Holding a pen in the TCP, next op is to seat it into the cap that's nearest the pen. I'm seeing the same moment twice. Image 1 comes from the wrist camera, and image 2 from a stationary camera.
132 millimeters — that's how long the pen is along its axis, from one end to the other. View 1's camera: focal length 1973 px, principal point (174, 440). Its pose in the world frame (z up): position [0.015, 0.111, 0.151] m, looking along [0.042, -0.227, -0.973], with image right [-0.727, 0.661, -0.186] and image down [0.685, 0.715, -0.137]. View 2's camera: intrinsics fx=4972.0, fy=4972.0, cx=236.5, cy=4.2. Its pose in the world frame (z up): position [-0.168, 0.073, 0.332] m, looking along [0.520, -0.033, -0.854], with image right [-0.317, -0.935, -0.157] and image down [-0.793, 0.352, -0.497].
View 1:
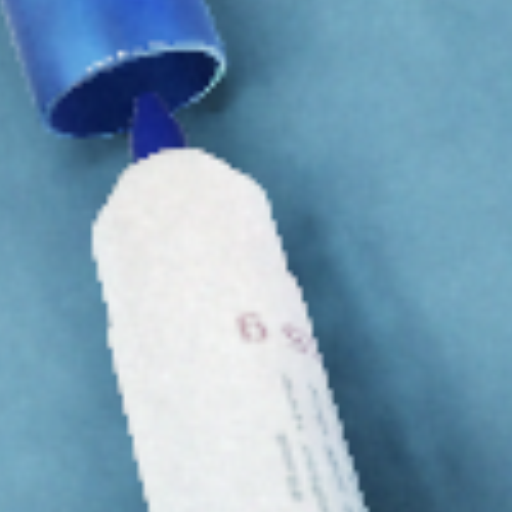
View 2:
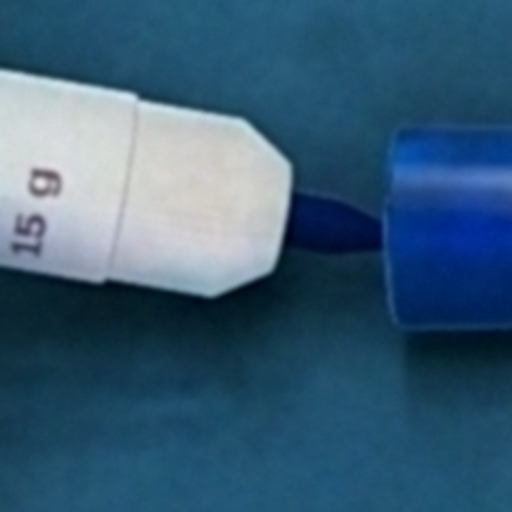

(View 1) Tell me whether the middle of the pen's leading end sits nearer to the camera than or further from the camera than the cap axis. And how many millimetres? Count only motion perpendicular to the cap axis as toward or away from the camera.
0.0 mm
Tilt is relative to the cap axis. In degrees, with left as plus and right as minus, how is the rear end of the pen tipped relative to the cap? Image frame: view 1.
+4°
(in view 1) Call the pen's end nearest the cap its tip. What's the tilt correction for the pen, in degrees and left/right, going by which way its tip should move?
4° left
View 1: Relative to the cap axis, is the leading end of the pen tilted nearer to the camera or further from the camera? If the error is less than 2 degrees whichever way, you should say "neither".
Further
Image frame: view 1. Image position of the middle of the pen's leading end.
(147, 101)
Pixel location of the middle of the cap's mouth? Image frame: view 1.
(134, 94)
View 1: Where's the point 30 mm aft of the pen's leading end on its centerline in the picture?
(236, 433)
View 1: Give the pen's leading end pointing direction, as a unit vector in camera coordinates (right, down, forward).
[-0.21, -0.85, 0.49]
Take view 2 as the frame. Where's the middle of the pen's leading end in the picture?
(386, 236)
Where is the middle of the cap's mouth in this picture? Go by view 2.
(399, 227)
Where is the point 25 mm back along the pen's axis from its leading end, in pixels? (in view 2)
(54, 177)
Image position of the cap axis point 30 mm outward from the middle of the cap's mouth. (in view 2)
(2, 229)
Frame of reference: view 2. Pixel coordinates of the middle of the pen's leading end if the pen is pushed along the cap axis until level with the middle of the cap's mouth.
(398, 236)
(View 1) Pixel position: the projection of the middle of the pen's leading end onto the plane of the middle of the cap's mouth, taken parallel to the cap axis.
(143, 90)
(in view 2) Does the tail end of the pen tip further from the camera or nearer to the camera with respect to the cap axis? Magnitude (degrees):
Nearer, 16 degrees
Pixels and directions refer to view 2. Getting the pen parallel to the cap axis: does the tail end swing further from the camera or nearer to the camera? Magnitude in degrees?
Further, 16 degrees
